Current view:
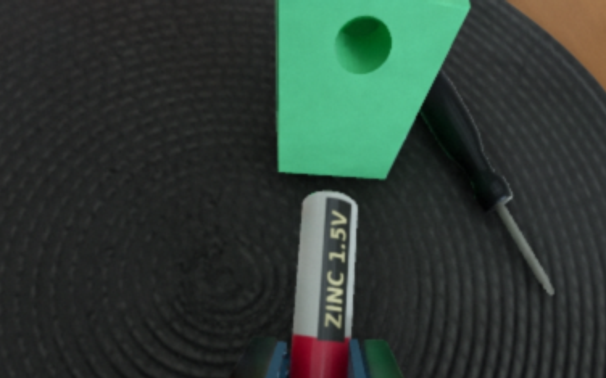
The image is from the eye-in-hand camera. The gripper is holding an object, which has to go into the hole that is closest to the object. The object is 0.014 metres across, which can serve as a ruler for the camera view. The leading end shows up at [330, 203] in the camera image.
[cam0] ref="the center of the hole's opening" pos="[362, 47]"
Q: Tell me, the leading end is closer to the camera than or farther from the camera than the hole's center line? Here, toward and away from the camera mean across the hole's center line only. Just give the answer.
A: farther
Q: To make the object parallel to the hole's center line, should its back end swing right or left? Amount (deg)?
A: 7 degrees right
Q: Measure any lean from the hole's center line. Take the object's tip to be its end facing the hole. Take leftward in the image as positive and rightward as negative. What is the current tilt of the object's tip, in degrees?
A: -7°
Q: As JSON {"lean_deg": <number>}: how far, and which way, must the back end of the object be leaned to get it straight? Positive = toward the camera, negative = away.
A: {"lean_deg": 2}
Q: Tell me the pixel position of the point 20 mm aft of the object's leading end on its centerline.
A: [325, 277]
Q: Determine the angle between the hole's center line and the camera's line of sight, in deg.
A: 40
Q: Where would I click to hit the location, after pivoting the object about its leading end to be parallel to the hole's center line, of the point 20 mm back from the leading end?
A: [334, 276]
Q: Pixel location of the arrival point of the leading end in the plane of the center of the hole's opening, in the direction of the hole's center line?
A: [322, 79]
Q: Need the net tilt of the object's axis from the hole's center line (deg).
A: 7
